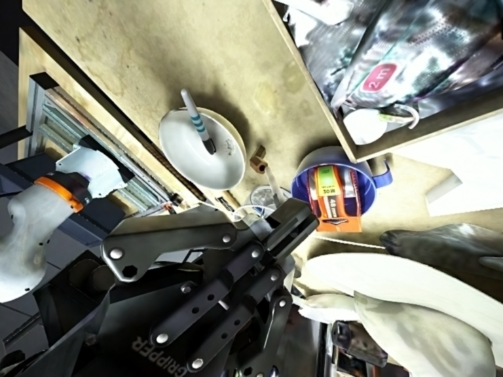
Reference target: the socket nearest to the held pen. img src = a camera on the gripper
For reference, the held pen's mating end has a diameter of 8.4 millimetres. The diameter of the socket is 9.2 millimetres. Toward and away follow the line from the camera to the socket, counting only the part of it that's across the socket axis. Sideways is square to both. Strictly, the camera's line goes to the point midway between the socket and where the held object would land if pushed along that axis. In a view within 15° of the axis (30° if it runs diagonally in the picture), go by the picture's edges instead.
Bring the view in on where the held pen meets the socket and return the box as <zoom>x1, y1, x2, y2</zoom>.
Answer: <zoom>210, 120, 310, 220</zoom>
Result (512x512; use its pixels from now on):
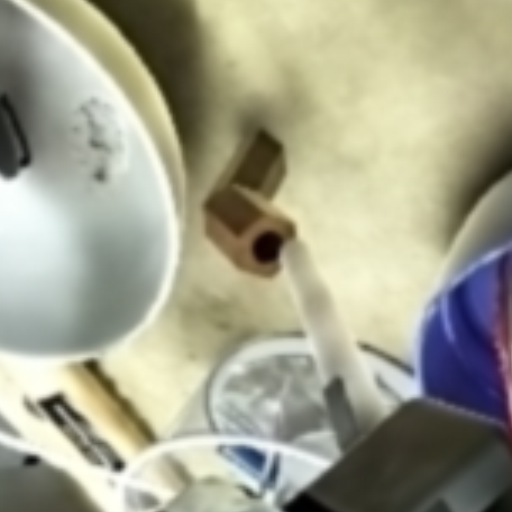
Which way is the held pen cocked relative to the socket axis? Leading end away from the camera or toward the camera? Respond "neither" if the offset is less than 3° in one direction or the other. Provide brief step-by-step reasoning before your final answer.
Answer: Leading end at [295, 254]
50 mm back along its center line: [322, 320]
If it were straight, that would be at [393, 340]
The difference has a component of 57.3 px toward the camera
At about 3.69 px/mm, that's 57.3 / 3.69 = 15.5 mm
Its back end leans asin(15.5 / 50) = 18° that way, so its leading end points away from the camera
Answer: away
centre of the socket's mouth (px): [268, 247]
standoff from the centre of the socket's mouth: 13.7 mm
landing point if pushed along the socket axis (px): [274, 235]
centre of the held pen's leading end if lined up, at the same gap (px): [289, 266]
